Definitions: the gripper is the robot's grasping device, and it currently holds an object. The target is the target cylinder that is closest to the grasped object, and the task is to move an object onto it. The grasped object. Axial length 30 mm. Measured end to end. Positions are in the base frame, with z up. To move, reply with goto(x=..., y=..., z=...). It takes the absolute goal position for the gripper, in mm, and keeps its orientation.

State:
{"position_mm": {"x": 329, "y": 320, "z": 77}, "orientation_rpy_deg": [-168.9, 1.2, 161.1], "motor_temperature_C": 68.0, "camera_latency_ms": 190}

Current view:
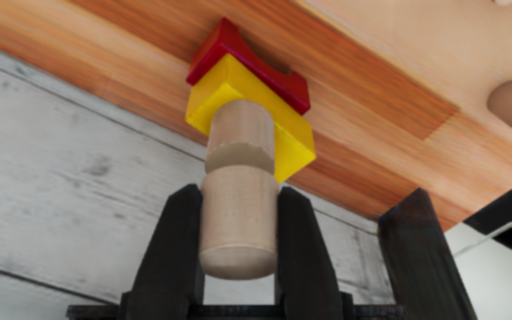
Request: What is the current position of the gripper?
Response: {"x": 329, "y": 320, "z": 77}
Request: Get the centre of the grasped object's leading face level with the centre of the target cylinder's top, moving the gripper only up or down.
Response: goto(x=329, y=320, z=64)
